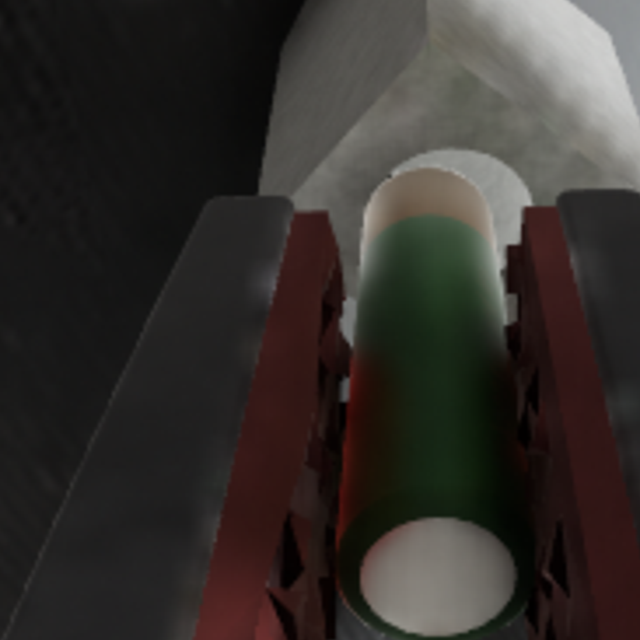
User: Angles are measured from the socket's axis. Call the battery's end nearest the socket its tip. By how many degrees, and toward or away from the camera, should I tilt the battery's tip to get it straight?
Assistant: 11 degrees, toward the camera.

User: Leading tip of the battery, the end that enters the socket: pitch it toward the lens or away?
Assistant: Toward the lens

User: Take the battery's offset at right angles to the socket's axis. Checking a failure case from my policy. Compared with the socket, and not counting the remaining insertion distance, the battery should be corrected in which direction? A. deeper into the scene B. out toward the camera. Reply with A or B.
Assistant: A

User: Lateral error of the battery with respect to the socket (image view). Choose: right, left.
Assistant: Left

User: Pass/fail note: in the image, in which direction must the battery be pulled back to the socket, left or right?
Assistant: Right

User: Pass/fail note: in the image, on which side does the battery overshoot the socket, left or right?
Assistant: Left
